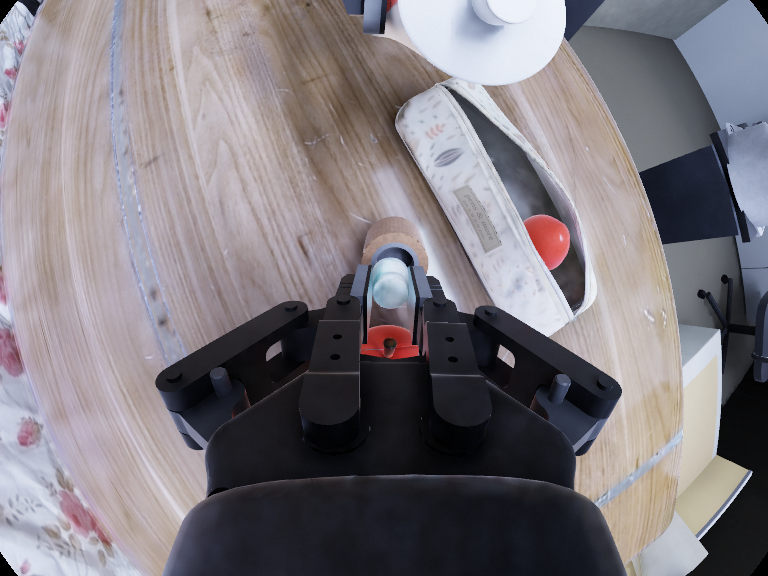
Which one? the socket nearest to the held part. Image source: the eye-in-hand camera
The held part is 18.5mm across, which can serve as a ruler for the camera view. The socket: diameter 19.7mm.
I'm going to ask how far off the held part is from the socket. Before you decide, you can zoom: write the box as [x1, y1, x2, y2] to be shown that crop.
[340, 220, 440, 320]
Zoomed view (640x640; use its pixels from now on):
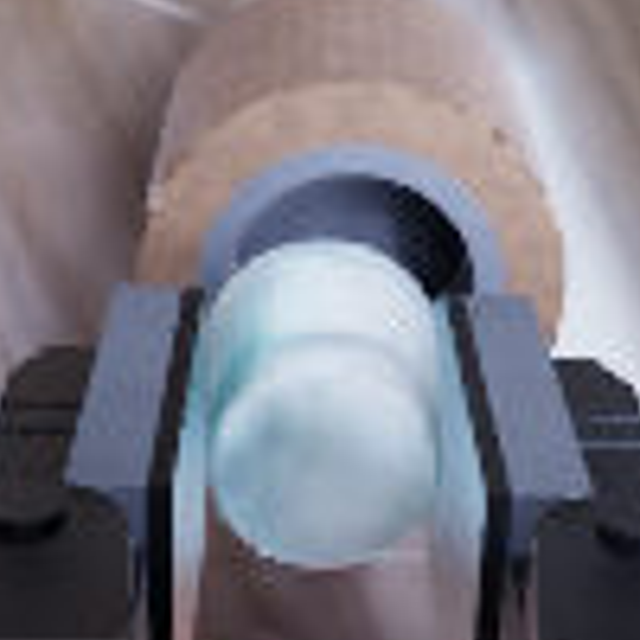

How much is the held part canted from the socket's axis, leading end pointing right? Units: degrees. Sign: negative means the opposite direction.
0

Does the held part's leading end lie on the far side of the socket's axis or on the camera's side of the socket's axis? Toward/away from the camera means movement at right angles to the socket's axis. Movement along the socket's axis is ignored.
far side

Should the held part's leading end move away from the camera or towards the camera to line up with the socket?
towards
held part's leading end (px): (322, 350)
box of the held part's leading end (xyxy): [204, 241, 440, 454]
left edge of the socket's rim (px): (226, 292)
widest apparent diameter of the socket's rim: 249 px
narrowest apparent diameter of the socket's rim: 227 px
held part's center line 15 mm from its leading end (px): (323, 439)
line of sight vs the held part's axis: 25 degrees
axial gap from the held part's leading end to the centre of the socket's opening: 0.45 cm
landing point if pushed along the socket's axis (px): (322, 326)
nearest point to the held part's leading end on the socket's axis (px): (352, 313)
